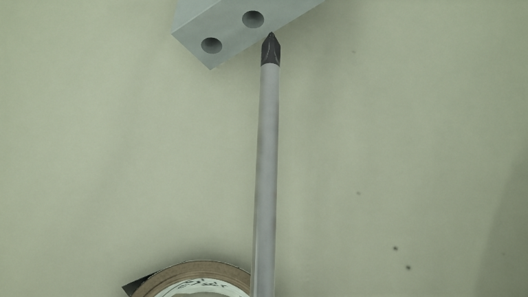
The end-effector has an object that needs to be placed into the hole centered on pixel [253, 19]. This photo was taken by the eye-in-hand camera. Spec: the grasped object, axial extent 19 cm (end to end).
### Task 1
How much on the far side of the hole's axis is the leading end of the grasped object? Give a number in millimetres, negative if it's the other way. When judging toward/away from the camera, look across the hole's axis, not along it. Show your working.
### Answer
Leading end at [271, 33], hole at [253, 19]
Gap along the axis ≈ 8.8 mm
Pushed straight in, it lands at [272, 12]
Its miss has a component of 8.6 px towards the camera
Scale that way ≈ 3.11 px/mm
Offset = 8.6 / 3.11 = 2.8 mm
=> -2.8

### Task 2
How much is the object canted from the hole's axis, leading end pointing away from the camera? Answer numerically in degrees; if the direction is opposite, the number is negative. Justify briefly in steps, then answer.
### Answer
Leading end at [271, 33]
50 mm back along its center line: [263, 210]
If it were straight, that would be at [263, 186]
The difference has a component of 28.1 px away from the camera
At about 2.94 px/mm, that's 28.1 / 2.94 = 9.6 mm
Its back end leans asin(9.6 / 50) = 11° that way, so its leading end points towards the camera
=> -11

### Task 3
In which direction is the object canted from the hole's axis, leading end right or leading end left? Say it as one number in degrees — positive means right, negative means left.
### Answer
-1

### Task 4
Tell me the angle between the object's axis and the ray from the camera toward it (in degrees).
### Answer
49°

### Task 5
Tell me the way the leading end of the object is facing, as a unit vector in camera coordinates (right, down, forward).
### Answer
[0.04, -0.86, 0.52]

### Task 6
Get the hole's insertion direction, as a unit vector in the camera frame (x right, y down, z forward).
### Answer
[0.04, -0.74, 0.67]

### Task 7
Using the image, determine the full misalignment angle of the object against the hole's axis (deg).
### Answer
11°

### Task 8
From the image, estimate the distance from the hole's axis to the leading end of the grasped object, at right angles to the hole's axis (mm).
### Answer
5.8 mm
